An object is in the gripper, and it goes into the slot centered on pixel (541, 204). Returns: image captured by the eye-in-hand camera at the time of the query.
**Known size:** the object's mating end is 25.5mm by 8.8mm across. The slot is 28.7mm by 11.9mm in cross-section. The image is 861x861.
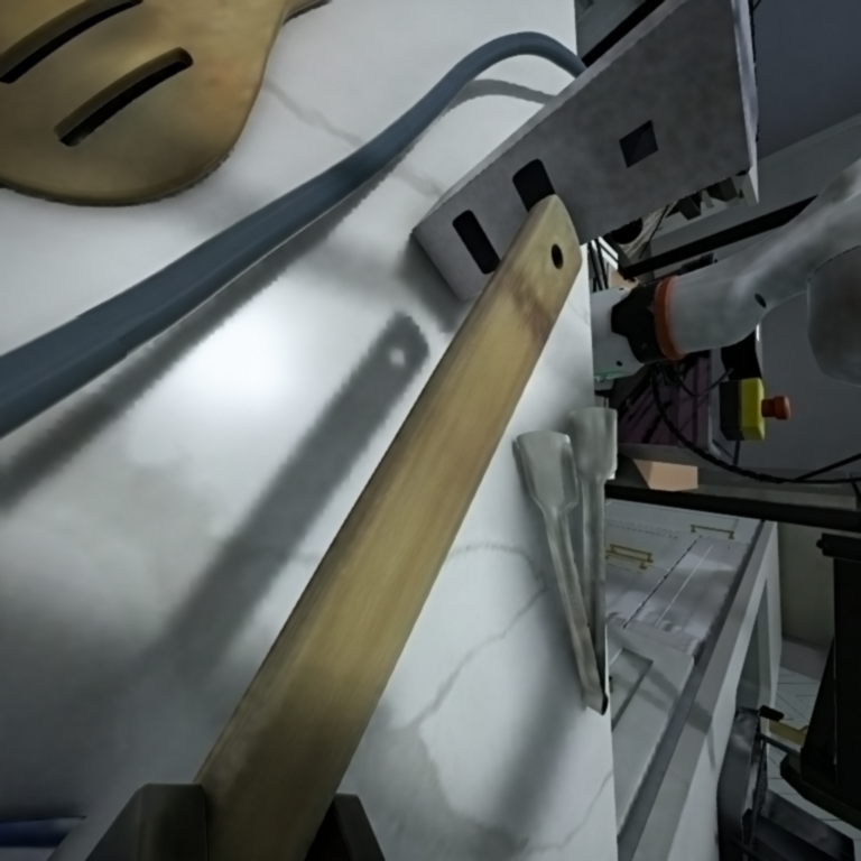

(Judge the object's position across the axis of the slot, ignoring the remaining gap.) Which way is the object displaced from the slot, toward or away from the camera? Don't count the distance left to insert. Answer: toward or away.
toward

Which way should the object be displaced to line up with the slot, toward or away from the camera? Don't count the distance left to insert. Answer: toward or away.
away

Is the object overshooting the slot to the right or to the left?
right

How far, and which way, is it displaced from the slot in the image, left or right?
10.3 mm right

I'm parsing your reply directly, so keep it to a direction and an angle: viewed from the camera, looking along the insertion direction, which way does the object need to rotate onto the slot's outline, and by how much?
counterclockwise 2°

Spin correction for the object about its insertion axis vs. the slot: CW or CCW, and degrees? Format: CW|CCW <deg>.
CCW 2
